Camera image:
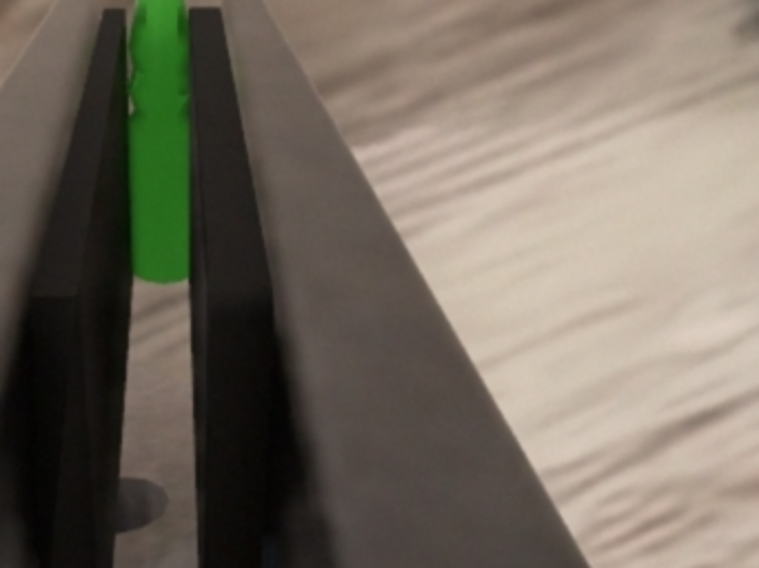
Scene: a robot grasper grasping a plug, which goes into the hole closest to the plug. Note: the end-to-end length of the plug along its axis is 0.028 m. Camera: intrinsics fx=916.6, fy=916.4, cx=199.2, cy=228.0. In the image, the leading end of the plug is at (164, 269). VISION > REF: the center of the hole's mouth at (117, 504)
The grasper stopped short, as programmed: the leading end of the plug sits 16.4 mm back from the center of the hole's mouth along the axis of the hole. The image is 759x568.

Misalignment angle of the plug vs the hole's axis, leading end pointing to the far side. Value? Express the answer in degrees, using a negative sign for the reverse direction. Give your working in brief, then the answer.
If it were straight, the plug would be seen about 73° from end-on
It's seen about 63° from end-on
Its rear end leans 73 - 63 = 10° to the near side, so its leading end points to the far side
So: 10
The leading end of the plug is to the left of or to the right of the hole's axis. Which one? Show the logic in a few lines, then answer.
Leading end at (164, 269), hole at (117, 504)
Gap along the axis ≈ 16.4 mm
Pushed straight in, it lands at (178, 414)
Its miss has a component of 69.1 px right
Scale that way ≈ 10.2 px/mm
Offset = 69.1 / 10.2 = 6.8 mm
So: Right
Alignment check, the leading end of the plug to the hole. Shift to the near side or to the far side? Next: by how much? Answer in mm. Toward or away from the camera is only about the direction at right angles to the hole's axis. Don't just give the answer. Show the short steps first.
Leading end at (164, 269), hole at (117, 504)
Gap along the axis ≈ 16.4 mm
Pushed straight in, it lands at (178, 414)
Its miss has a component of 80.9 px to the far side
Scale that way ≈ 5.01 px/mm
Offset = 80.9 / 5.01 = 16.1 mm
So: Near side, 16.1 mm
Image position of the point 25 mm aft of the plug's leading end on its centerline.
(160, 24)
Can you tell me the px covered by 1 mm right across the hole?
11.2
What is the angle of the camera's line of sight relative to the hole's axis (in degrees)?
59°
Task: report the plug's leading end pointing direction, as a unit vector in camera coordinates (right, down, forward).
[0.00, 0.91, 0.41]
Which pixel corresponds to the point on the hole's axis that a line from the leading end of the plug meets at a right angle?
(97, 333)
